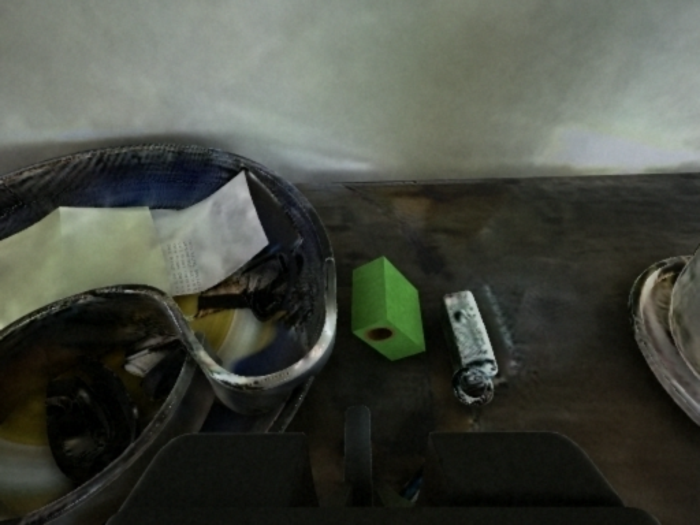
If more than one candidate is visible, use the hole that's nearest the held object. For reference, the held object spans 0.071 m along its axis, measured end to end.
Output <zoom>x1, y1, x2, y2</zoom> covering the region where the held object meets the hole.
<zoom>260, 275, 510, 525</zoom>
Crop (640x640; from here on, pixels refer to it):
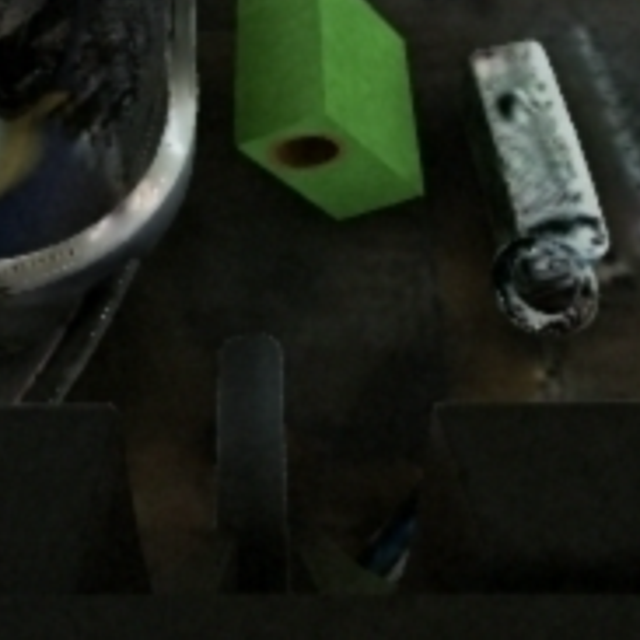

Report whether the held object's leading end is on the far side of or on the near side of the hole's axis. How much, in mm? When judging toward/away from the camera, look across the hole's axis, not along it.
0.9 mm to the far side

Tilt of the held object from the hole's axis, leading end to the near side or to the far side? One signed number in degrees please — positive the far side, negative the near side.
-2
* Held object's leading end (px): [250, 340]
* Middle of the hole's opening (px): [306, 152]
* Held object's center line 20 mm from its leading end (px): [250, 463]
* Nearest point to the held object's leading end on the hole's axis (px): [313, 339]
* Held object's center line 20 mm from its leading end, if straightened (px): [249, 462]
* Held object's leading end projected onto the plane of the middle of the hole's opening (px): [251, 154]
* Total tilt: 2 degrees
